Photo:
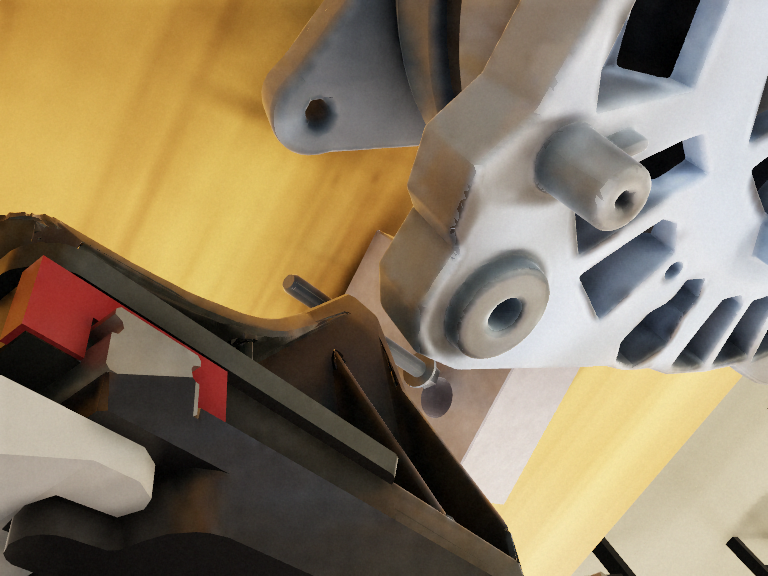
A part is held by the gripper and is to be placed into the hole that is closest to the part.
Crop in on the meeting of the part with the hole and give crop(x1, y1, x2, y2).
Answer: crop(350, 320, 470, 440)
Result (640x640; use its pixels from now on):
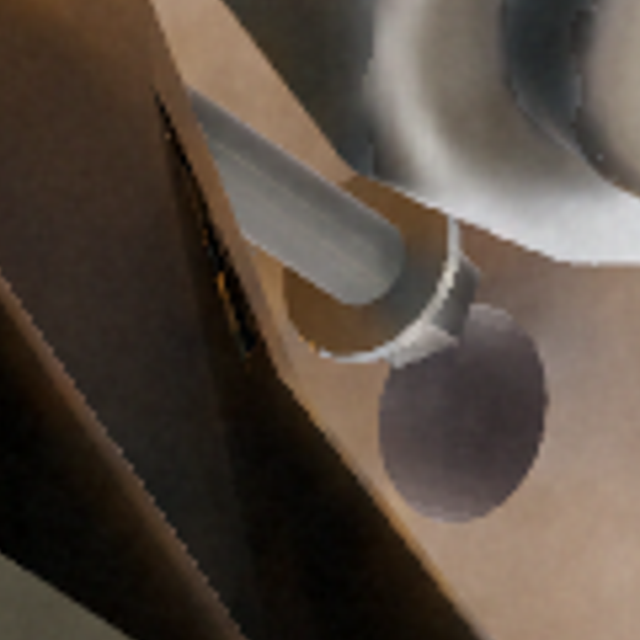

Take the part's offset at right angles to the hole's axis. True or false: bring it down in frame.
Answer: True
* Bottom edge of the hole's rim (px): (434, 521)

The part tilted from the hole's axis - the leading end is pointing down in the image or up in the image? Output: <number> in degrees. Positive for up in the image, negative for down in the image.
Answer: -12

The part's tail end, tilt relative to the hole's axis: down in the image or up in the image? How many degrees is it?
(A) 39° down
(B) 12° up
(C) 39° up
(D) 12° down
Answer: B
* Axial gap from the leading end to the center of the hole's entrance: 3.2 mm
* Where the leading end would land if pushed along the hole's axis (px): (466, 314)
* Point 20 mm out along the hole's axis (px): (201, 347)
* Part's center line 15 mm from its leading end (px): (267, 195)

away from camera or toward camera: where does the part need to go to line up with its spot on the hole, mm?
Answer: toward camera, 1.3 mm

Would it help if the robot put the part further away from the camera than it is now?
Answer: No
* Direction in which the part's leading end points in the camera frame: [0.58, 0.44, 0.68]

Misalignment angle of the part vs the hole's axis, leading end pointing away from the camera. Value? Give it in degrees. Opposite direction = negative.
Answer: 4
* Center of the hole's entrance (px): (461, 412)
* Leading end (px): (427, 303)
